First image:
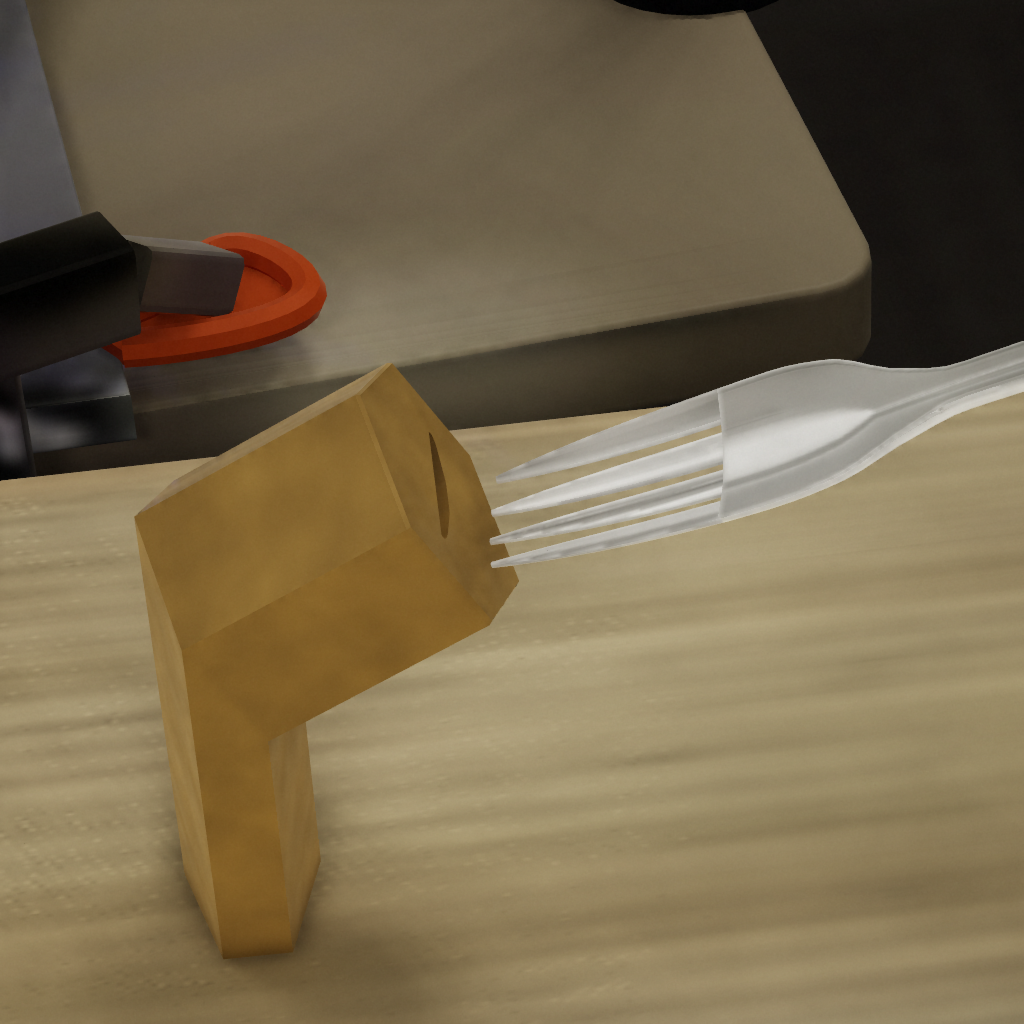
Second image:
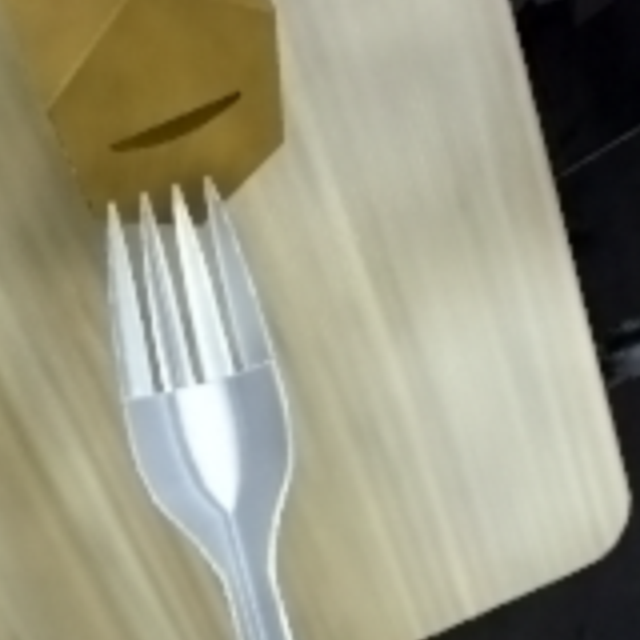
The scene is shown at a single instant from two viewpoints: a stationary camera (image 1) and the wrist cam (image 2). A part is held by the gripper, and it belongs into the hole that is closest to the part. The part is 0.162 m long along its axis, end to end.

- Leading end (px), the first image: (490, 525)
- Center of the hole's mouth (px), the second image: (177, 127)
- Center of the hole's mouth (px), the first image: (441, 490)
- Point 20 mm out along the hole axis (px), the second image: (219, 221)
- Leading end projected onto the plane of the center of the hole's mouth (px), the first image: (463, 540)

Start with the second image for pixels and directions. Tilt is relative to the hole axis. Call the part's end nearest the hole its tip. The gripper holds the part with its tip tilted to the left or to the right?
The tip is tilted to the right.

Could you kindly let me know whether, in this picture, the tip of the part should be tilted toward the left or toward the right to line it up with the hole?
The tip should be tilted toward the left.
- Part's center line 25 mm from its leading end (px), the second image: (188, 323)
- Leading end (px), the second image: (158, 188)

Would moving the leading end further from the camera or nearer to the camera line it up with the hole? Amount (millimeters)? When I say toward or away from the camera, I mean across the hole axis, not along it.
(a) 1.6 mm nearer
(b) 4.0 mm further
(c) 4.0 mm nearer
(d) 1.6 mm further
c

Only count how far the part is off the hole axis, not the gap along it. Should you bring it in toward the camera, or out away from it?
In toward the camera

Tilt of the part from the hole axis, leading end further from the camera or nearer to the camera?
Nearer

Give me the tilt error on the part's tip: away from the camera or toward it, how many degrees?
Toward the camera, 6°
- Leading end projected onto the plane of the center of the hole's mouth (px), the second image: (149, 168)
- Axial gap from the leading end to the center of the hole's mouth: 4.5 mm
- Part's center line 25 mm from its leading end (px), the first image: (652, 479)
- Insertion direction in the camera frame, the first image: [-0.85, 0.45, 0.28]
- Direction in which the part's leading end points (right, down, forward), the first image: [-0.91, 0.26, 0.33]
